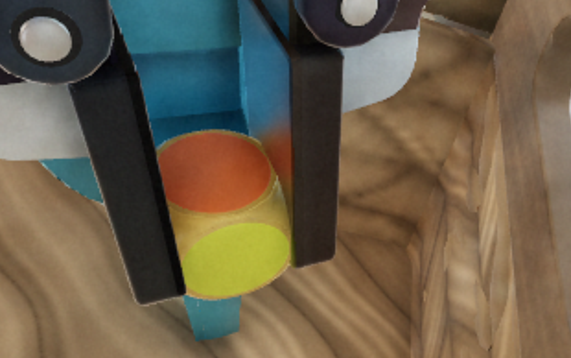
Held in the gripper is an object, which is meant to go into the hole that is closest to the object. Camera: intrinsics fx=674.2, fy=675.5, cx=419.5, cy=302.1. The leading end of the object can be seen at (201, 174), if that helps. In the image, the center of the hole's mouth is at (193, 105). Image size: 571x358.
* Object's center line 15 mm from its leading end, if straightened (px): (222, 240)
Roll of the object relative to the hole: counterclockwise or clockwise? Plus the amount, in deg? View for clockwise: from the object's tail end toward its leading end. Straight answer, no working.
Counterclockwise, 1 degree
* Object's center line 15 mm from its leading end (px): (228, 240)
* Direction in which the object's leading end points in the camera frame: [-0.43, -0.77, 0.47]
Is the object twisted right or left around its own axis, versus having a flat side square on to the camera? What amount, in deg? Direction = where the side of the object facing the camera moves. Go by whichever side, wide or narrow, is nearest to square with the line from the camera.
Right, 11 degrees
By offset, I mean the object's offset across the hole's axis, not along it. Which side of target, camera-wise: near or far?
Near.
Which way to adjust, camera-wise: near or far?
Far.
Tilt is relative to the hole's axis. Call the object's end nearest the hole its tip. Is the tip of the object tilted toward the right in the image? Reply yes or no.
no
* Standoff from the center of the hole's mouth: 18.9 mm
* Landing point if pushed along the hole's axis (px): (178, 102)
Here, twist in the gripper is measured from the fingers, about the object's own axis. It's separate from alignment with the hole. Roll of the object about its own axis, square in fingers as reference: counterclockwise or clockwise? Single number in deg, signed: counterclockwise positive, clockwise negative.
0
